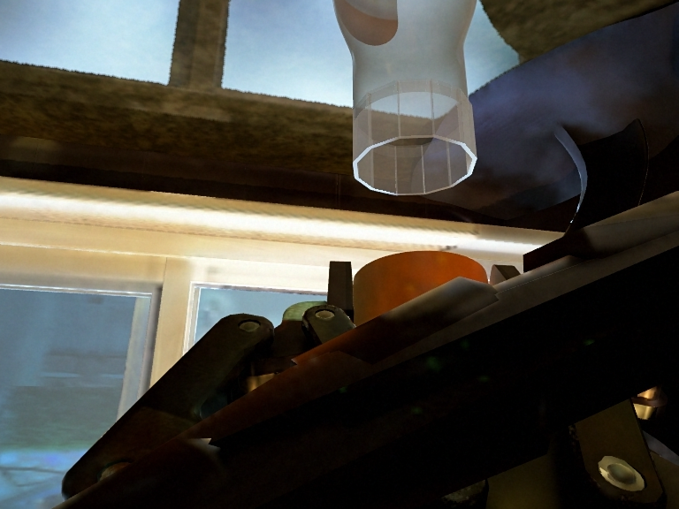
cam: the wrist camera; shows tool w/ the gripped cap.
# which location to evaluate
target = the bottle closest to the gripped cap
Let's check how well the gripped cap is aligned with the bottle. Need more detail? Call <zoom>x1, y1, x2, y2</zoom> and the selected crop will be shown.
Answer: <zoom>290, 50, 590, 350</zoom>
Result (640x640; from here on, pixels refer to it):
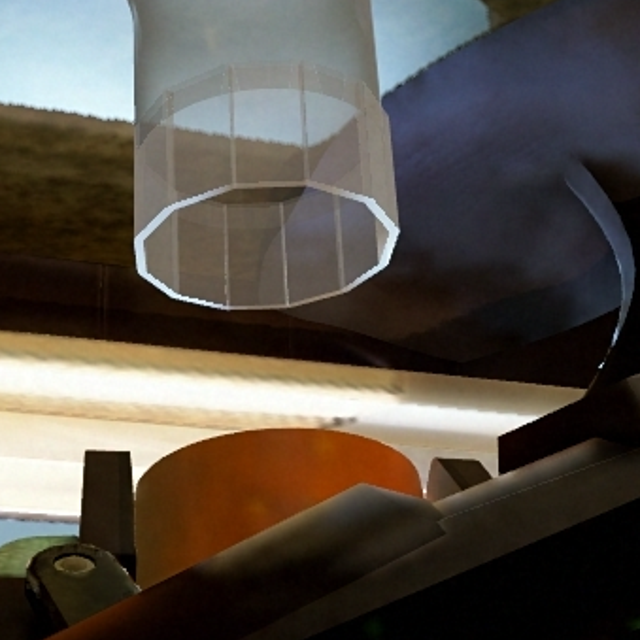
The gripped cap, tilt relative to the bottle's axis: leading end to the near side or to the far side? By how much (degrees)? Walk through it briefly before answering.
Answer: Leading end at [275, 492]
10 mm back along its center line: [278, 550]
If it were straight, that would be at [277, 553]
The difference has a component of 2.0 px to the near side
At about 1.42 px/mm, that's 2.0 / 1.42 = 1.4 mm
Its rear end leans asin(1.4 / 10) = 8° that way, so its leading end points to the far side
Final answer: Far side, 8 deg
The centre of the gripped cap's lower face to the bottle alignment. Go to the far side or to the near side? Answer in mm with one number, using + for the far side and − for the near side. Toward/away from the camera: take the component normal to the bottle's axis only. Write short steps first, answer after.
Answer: Leading end at [275, 492], bottle at [263, 252]
Gap along the axis ≈ 34.1 mm
Pushed straight on, it lands at [266, 300]
Its miss has a component of 47.6 px to the far side
Scale that way ≈ 2.85 px/mm
Offset = 47.6 / 2.85 = 16.7 mm
Final answer: -16.7
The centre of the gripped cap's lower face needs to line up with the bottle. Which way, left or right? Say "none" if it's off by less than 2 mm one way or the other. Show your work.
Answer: Leading end at [275, 492], bottle at [263, 252]
Gap along the axis ≈ 34.1 mm
Pushed straight on, it lands at [266, 300]
Its miss has a component of 1.3 px right
Scale that way ≈ 6.19 px/mm
Offset = 1.3 / 6.19 = 0.2 mm
Final answer: none
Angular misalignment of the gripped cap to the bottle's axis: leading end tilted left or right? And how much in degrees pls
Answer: Left, 1 deg
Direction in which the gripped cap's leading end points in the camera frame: [0.02, -0.89, 0.46]
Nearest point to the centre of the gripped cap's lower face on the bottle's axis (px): [272, 460]
